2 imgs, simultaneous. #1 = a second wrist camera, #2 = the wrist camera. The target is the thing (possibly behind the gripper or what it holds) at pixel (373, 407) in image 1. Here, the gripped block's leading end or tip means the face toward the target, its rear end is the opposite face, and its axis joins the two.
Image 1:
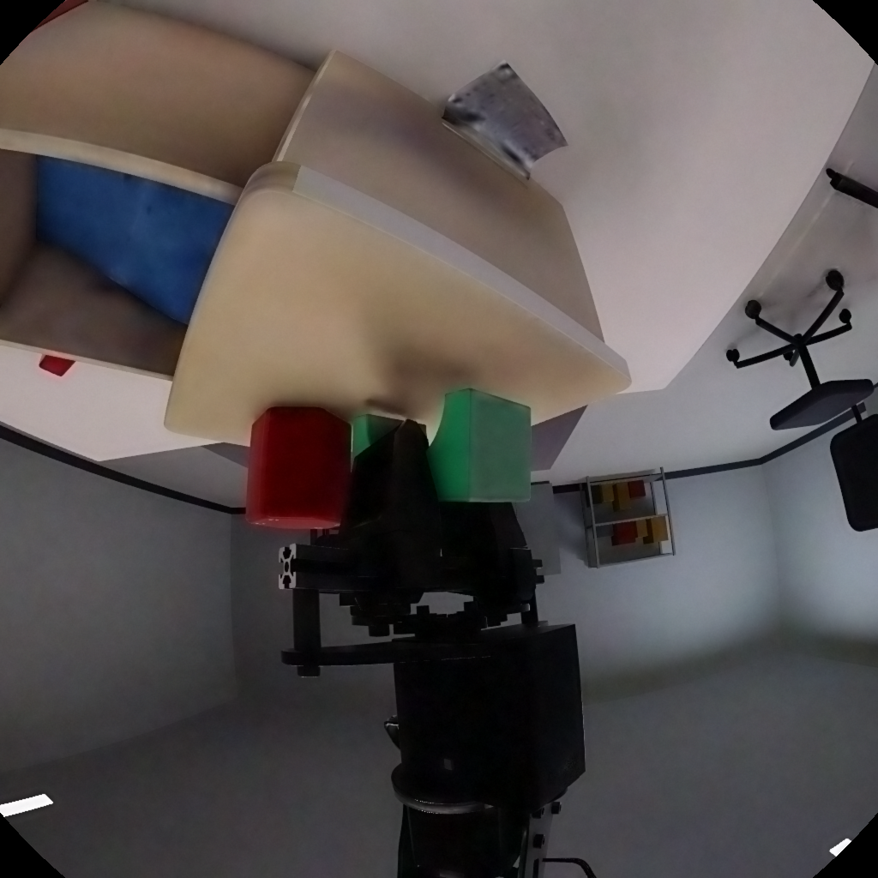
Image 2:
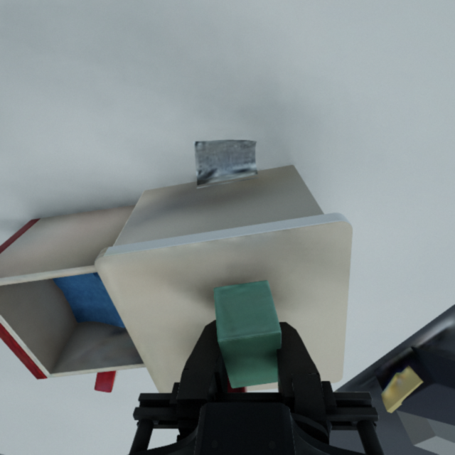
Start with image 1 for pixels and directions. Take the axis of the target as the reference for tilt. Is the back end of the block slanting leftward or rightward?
It slants leftward.

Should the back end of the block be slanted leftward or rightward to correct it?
It should be slanted rightward.

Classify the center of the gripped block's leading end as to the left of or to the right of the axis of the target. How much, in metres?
0.0222 m right

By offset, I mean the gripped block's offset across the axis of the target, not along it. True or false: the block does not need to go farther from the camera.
False

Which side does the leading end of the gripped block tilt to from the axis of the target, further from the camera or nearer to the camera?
Nearer

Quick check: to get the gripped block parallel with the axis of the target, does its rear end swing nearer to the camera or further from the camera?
Nearer
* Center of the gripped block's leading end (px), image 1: [434, 411]
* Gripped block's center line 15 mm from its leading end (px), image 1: [433, 454]
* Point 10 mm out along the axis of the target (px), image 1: [373, 432]
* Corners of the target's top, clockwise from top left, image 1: [253, 165], [640, 388], [407, 472], [161, 431]
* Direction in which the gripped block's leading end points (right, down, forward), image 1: [0.02, -0.99, 0.15]
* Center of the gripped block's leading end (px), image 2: [244, 312]
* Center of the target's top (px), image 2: [237, 330]
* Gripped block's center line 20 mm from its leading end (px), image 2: [249, 344]
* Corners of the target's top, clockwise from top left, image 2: [86, 255], [360, 218], [342, 383], [162, 400]
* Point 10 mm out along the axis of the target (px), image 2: [238, 343]
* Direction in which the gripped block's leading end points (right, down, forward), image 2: [-0.09, -0.65, 0.76]
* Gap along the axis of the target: 0.0092 m
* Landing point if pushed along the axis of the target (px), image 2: [243, 301]
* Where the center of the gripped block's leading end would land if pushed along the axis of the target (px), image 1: [433, 386]
